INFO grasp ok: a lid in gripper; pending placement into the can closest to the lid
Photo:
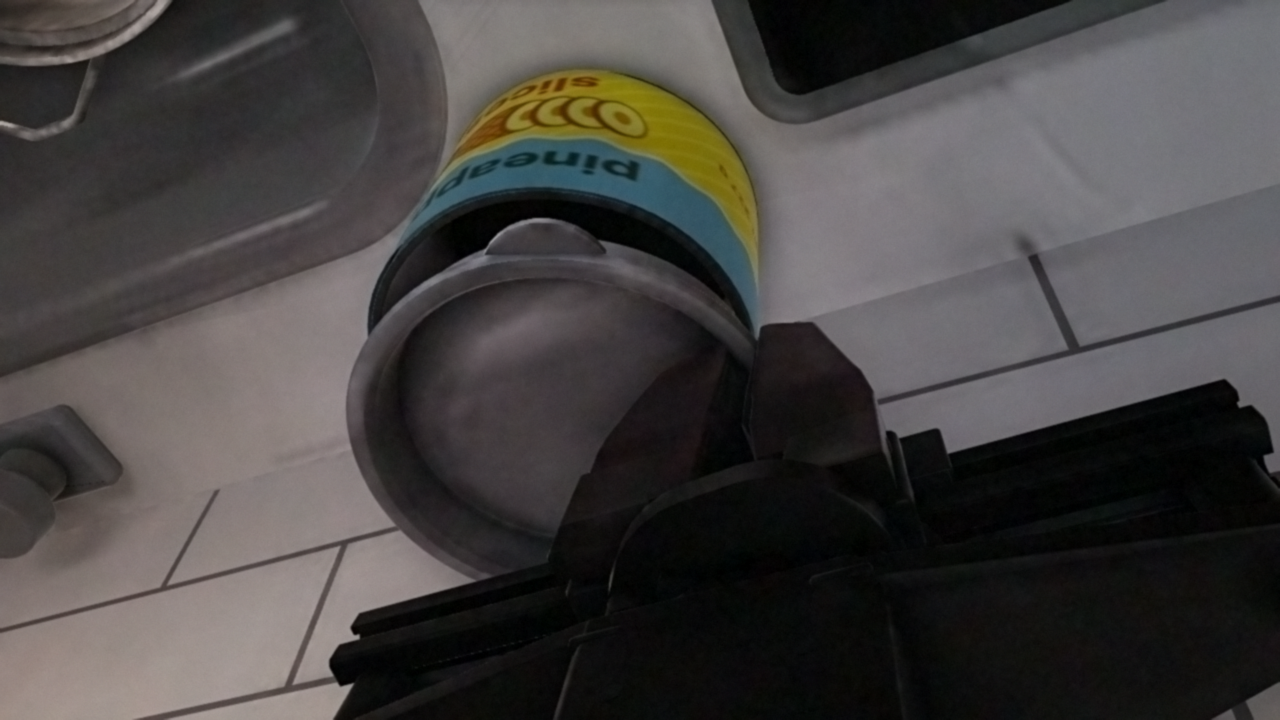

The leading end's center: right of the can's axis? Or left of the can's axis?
Right

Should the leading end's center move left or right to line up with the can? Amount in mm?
Left, 4 mm

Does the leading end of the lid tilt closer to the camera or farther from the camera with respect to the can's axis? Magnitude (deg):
0°

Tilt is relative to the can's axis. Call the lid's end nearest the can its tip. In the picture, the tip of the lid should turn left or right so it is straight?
right

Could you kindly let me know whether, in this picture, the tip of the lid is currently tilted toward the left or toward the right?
The tip is tilted toward the left.
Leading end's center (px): (575, 403)
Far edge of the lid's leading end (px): (542, 535)
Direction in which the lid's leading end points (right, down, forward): [0.06, -0.58, 0.81]
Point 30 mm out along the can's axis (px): (527, 492)
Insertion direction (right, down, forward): [0.09, -0.58, 0.81]
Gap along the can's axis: 9 mm
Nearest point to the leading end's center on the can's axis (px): (551, 400)
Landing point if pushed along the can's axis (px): (583, 369)
